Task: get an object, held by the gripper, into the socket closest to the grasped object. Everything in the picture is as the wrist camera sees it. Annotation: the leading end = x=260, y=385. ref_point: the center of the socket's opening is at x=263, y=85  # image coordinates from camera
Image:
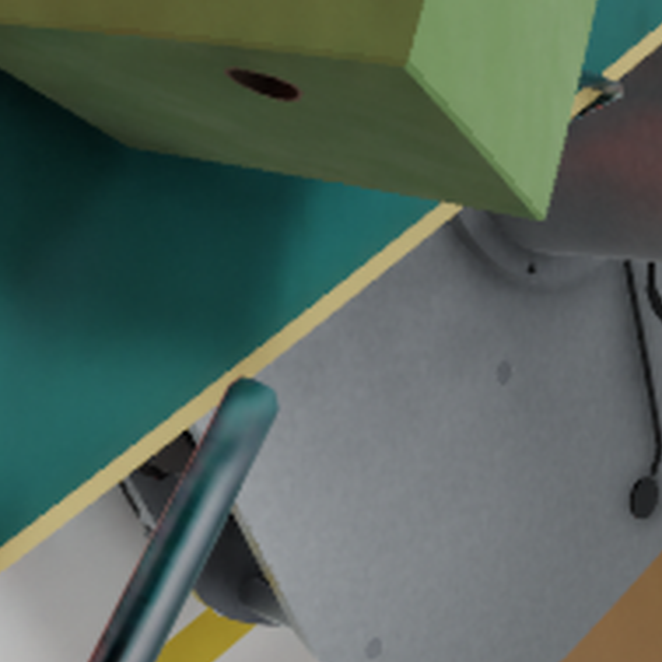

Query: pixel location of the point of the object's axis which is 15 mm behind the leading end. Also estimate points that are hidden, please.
x=192, y=526
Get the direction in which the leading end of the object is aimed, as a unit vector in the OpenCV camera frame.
[0.45, -0.88, 0.17]
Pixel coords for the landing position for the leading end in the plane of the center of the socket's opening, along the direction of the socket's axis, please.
x=340, y=114
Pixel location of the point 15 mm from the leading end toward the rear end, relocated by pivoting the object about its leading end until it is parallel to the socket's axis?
x=213, y=534
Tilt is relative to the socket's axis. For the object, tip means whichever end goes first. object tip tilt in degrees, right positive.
9
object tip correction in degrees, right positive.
-9
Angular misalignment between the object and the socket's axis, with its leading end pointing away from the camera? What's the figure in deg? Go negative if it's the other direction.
8
